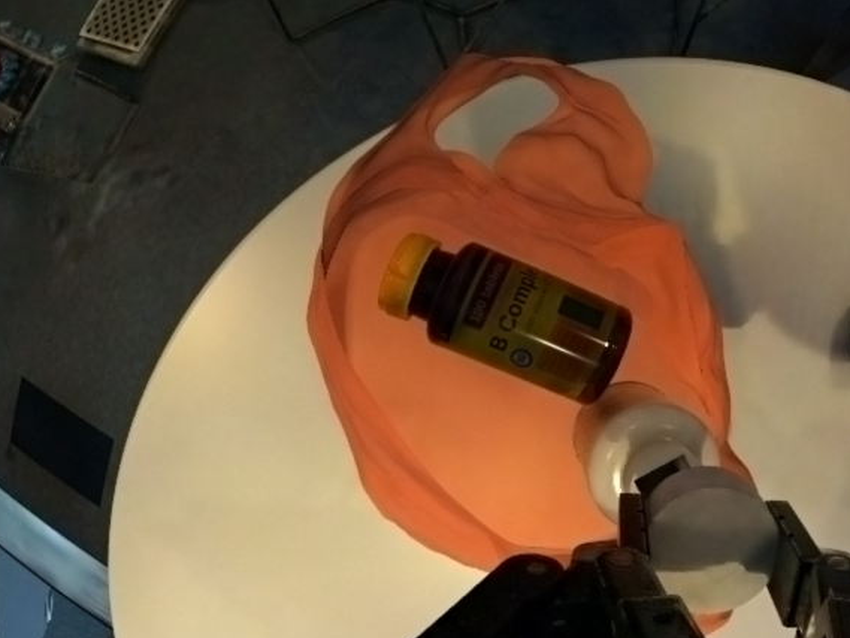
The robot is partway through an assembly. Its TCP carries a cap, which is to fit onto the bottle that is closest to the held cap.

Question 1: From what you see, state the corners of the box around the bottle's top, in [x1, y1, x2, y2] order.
[629, 450, 709, 529]

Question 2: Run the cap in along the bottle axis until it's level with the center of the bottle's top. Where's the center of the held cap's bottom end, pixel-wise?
(667, 481)

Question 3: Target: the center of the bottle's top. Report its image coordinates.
(670, 490)

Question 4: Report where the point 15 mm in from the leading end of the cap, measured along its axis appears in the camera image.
(709, 548)

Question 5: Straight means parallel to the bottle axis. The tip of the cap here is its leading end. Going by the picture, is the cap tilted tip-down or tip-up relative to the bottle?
tip-up

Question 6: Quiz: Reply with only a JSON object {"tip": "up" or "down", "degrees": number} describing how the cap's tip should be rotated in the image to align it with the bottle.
{"tip": "down", "degrees": 3.1}

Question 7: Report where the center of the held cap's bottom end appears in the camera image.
(702, 525)

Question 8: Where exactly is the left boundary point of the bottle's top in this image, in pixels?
(629, 492)

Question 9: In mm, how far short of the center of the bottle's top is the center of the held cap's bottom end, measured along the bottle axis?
43 mm

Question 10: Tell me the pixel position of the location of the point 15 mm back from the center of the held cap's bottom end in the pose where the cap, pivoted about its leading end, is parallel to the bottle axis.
(718, 545)

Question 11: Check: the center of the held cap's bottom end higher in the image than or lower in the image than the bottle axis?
Higher
